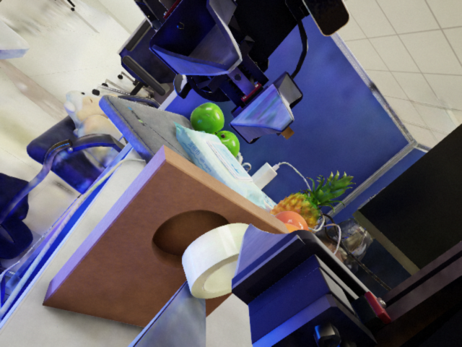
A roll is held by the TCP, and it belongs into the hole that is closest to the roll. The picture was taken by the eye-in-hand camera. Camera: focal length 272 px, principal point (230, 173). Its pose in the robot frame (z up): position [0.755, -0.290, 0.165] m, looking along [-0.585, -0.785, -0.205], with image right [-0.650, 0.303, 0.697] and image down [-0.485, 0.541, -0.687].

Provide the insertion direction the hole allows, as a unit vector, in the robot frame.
[-0.06, -1.00, 0.00]
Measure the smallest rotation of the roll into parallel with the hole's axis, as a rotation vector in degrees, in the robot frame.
[3, 0, -15]
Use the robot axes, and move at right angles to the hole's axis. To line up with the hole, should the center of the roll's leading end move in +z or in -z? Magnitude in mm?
-z, 11.9 mm
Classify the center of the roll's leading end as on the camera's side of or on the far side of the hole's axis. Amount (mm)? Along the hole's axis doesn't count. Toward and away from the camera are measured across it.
Camera's side, 0.9 mm
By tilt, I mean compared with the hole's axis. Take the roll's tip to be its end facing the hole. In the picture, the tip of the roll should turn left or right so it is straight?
right
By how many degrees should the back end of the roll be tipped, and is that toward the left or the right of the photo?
7°, toward the left.
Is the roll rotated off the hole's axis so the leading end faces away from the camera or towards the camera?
Towards
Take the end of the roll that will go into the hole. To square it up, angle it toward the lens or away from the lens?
Away from the lens
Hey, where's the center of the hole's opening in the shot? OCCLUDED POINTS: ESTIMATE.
(193, 241)
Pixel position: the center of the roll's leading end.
(220, 248)
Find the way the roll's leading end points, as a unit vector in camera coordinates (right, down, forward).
[-0.39, -0.66, 0.64]
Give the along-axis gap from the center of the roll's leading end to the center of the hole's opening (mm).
12.3 mm
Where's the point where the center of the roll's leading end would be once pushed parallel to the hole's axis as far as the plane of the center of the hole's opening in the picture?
(215, 233)
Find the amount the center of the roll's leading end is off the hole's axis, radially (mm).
14.1 mm
